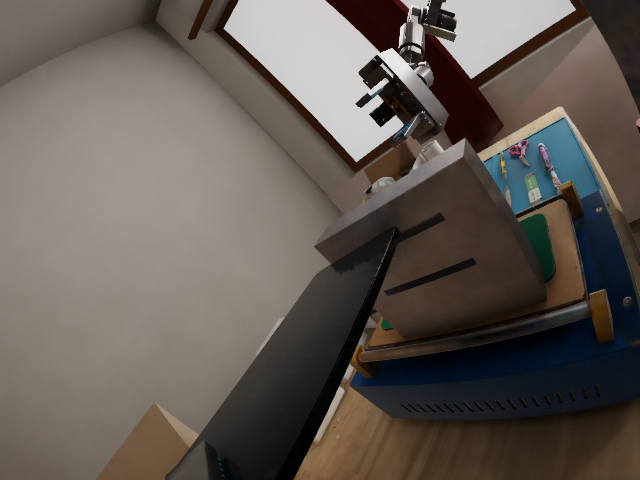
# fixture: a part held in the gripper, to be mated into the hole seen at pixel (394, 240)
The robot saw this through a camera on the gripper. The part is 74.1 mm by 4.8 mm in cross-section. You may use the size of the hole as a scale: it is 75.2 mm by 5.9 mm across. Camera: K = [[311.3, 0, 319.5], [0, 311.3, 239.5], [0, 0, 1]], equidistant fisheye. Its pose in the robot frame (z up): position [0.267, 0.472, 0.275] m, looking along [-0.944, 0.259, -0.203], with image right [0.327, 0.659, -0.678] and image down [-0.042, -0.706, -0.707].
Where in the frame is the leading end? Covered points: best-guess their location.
(355, 252)
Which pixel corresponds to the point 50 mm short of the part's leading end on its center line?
(327, 300)
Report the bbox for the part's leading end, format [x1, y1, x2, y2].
[318, 224, 399, 276]
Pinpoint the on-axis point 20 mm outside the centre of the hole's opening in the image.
(385, 261)
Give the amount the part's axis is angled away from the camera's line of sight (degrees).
36.0 degrees
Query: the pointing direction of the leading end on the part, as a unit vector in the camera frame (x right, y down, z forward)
[0.38, -0.48, 0.79]
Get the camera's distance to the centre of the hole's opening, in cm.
19.7 cm
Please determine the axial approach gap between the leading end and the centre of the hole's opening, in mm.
8.3 mm
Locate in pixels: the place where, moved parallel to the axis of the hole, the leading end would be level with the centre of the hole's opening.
(360, 245)
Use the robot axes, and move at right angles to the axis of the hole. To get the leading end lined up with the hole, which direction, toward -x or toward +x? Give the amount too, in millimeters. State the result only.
+x, 21.3 mm
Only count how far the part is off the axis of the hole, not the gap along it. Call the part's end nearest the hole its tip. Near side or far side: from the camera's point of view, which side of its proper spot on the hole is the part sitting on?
Far side
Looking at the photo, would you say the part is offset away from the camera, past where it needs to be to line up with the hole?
Yes
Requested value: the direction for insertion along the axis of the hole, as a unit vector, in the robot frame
[-0.46, 0.89, 0.00]
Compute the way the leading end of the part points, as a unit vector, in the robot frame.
[-0.60, 0.79, -0.08]
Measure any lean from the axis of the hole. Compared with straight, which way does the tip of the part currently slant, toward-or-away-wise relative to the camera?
Away from the camera
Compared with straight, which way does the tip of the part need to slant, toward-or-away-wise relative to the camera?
Toward the camera
